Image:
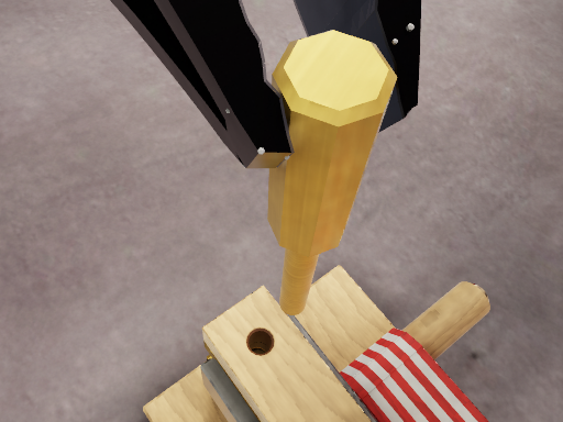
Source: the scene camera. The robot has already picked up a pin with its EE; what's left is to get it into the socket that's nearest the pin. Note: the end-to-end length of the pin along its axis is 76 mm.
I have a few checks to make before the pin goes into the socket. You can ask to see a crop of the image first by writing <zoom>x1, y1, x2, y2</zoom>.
<zoom>200, 220, 360, 380</zoom>
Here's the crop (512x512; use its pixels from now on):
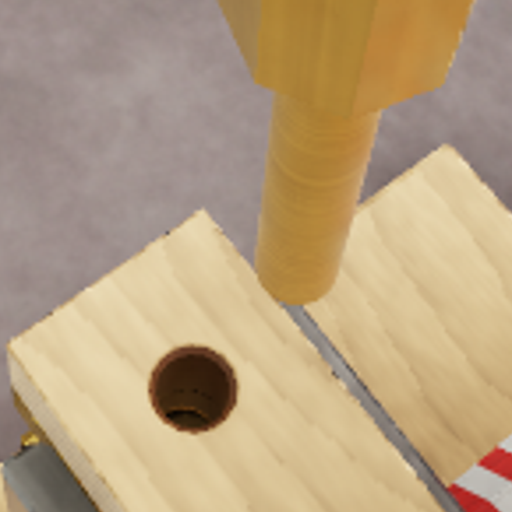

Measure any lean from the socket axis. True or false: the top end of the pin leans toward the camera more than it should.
True

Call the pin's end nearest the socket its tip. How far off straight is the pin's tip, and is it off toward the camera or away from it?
3°, away from the camera

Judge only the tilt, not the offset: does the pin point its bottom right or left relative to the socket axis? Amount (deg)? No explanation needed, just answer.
right, 2 deg

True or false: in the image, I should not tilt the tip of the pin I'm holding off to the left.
False

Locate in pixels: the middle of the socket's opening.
[193, 388]

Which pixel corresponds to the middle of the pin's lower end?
[296, 269]

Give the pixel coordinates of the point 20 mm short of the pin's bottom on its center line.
[314, 169]

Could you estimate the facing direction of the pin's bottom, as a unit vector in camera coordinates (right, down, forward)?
[-0.04, 0.46, 0.89]

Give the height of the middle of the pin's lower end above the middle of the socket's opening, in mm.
31.4 mm

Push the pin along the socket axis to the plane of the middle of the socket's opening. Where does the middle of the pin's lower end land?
[256, 390]
